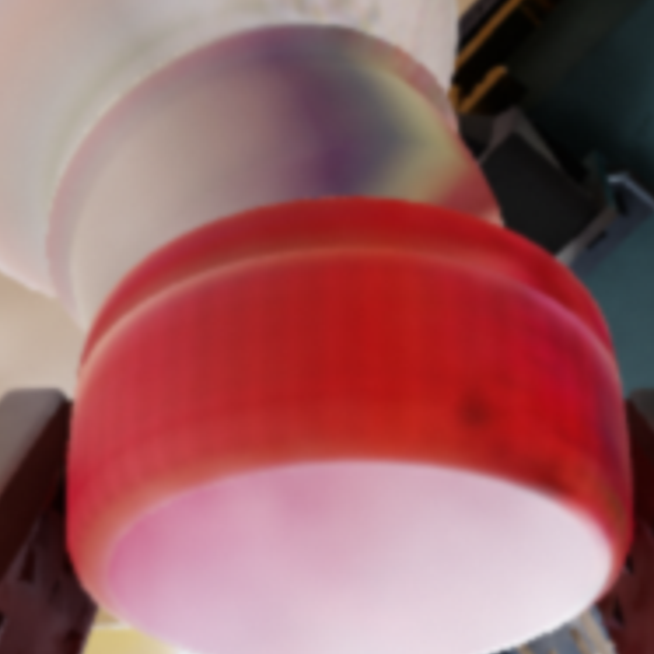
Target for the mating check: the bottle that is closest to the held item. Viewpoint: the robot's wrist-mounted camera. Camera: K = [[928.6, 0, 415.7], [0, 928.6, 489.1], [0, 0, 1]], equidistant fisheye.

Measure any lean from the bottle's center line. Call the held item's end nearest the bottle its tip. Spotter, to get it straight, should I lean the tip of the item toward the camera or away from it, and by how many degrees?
Toward the camera, 6.9°
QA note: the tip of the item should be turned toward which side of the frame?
Left
